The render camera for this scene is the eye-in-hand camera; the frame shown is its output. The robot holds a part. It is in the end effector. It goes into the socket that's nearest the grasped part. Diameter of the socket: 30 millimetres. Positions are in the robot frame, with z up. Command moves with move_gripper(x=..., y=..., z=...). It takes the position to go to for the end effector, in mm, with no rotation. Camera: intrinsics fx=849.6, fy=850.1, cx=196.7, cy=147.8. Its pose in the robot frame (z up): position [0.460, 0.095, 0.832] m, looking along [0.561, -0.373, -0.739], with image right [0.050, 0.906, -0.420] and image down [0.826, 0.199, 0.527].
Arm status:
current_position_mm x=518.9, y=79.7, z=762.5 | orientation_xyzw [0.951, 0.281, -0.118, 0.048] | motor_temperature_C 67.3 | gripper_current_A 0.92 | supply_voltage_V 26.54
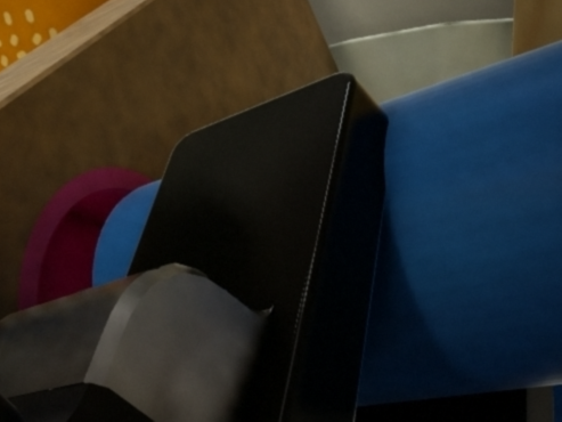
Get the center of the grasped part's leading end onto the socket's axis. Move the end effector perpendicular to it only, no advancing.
move_gripper(x=518.0, y=79.2, z=764.5)
